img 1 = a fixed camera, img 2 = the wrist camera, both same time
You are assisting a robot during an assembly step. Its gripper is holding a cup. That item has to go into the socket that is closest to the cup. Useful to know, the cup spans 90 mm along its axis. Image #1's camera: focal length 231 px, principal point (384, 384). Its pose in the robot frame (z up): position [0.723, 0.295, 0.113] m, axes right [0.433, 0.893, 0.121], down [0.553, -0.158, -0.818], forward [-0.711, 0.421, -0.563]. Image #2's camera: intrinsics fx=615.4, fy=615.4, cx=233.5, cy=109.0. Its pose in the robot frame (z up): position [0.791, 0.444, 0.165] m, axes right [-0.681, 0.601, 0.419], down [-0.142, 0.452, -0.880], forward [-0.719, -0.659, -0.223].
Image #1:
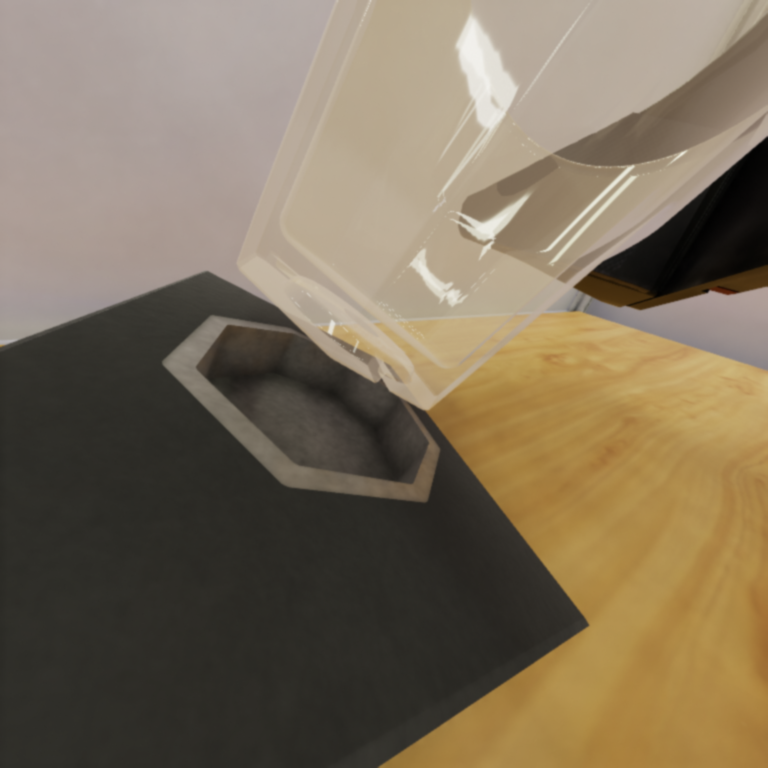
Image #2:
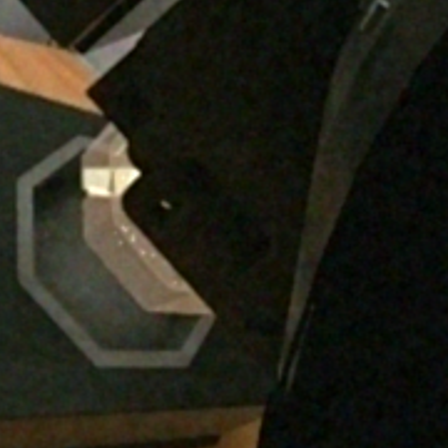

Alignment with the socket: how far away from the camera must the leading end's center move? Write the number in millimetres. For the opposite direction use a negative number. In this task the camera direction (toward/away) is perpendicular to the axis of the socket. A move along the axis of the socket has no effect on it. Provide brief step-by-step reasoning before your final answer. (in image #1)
Image #1: leading end at (354, 332), socket at (337, 388)
Image #2: leading end at (171, 212), socket at (129, 244)
Let g be the gap along the axis, d the offset away from image #1's camera, and s the offset to the right in image #1
s ≈ -4.5 mm
In image #1 it looks 17.0 mm out along the axis: 0.92 g + 0.4 d + 0.01 s = 17.0
In image #2 it looks -0.3 mm across the axis (down is positive): 0.85 d + 0.52 s = -0.3
Solving: g = 17.5 mm, d = 2.4 mm
Answer: -2.4

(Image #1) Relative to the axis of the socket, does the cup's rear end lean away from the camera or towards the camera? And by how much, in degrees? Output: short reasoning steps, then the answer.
Leading end at (354, 332)
50 mm back along its center line: (474, 172)
If it were straight, that would be at (459, 157)
The difference has a component of 0.1 px towards the camera
At about 2.68 px/mm, that's 0.1 / 2.68 = 0.0 mm
Its rear end leans asin(0.0 / 50) = 0° that way
Answer: 0°

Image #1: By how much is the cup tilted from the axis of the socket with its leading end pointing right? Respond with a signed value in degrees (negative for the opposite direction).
-6

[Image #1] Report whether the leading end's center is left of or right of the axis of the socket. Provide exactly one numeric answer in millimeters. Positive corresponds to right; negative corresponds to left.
-4.5
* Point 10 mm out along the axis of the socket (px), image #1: (353, 363)
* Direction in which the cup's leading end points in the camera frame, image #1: [-0.63, 0.73, 0.26]
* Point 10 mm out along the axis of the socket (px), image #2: (148, 230)
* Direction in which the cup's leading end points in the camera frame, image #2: [-0.65, 0.48, 0.59]
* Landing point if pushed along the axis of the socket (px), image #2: (138, 236)
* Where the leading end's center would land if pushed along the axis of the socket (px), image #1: (326, 379)

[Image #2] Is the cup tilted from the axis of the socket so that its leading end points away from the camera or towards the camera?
Away

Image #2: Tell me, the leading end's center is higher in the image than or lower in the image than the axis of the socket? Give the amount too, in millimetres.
Higher, 0.3 mm
